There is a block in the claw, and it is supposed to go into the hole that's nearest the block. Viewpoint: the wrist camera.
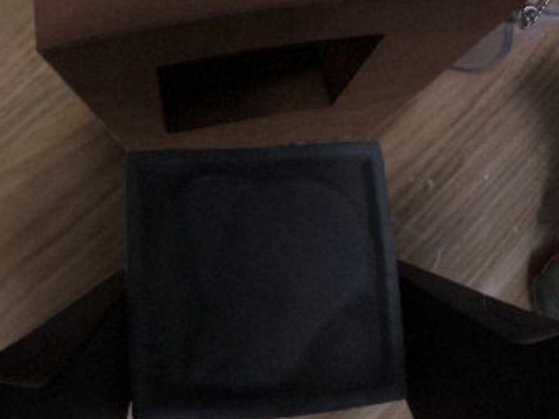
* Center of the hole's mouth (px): (257, 90)
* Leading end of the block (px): (248, 181)
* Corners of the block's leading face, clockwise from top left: (124, 147), (381, 137), (326, 204), (157, 213)
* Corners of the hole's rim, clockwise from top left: (138, 70), (386, 33), (332, 106), (167, 134)
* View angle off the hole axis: 71°
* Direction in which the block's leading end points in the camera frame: [-0.05, -0.97, 0.25]
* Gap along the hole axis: 24 mm
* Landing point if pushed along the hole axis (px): (230, 95)
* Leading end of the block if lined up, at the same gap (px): (276, 176)

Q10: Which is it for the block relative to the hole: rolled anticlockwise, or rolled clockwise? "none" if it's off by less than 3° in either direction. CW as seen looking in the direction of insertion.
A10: none

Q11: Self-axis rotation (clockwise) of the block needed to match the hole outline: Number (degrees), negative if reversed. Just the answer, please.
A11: -1

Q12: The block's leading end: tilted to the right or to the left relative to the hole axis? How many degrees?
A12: 6° right

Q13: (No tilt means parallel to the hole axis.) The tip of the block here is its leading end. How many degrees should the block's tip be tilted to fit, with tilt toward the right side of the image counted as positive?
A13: -6°

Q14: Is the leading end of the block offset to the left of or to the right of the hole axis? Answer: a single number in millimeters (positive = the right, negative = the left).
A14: -8

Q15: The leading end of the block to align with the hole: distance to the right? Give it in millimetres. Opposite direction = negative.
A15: 8

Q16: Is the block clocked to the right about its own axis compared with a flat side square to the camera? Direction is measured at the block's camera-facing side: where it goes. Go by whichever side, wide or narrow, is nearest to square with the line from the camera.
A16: Yes

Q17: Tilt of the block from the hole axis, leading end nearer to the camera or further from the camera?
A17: Further

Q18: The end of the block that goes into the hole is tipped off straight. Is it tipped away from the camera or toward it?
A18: away
